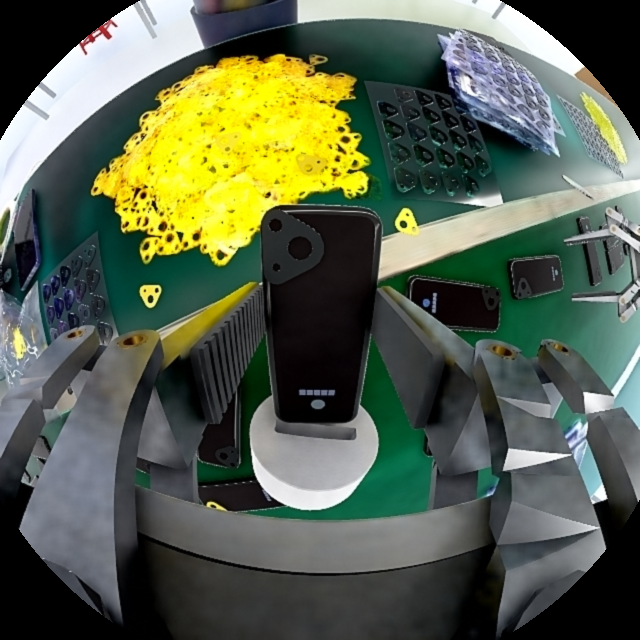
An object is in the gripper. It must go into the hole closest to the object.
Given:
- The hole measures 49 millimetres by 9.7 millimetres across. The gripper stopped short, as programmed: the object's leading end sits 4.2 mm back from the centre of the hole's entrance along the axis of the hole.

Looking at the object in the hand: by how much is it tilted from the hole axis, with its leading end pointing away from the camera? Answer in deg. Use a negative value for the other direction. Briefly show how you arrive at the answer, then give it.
Leading end at [316, 420]
50 mm back along its center line: [318, 350]
If it were straight, that would be at [331, 355]
The difference has a component of 3.2 px further from the camera
At about 1.31 px/mm, that's 3.2 / 1.31 = 2.4 mm
Its tail end leans asin(2.4 / 50) = 3° that way, so its leading end points nearer to the camera
Answer: -3
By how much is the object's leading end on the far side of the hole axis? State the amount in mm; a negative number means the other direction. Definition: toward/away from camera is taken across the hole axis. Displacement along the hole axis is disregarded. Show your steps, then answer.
Leading end at [316, 420], hole at [315, 431]
Gap along the axis ≈ 4.2 mm
Pushed straight in, it lands at [315, 424]
Its miss has a component of 6.1 px further from the camera
Scale that way ≈ 1.34 px/mm
Offset = 6.1 / 1.34 = 4.6 mm
Answer: 4.6
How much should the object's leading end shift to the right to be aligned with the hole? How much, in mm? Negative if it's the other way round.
1.3
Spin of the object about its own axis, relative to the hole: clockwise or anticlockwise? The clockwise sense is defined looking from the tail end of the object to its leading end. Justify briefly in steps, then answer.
Across its leading end, its midline runs from [282, 419] to [349, 420]
Matched to the hole, that would run from [282, 418] to [349, 421]
So it's rolled about 2° anticlockwise
Answer: anticlockwise
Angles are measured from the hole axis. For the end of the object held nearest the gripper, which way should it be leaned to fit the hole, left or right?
right
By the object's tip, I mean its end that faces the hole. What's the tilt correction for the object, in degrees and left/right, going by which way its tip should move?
8° left
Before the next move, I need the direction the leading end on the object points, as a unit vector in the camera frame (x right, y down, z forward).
[-0.03, 0.89, 0.45]
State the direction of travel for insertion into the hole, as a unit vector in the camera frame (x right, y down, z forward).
[-0.15, 0.85, 0.50]
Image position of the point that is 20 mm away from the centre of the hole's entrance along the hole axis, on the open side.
[321, 410]
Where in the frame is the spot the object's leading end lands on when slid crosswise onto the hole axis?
[316, 427]
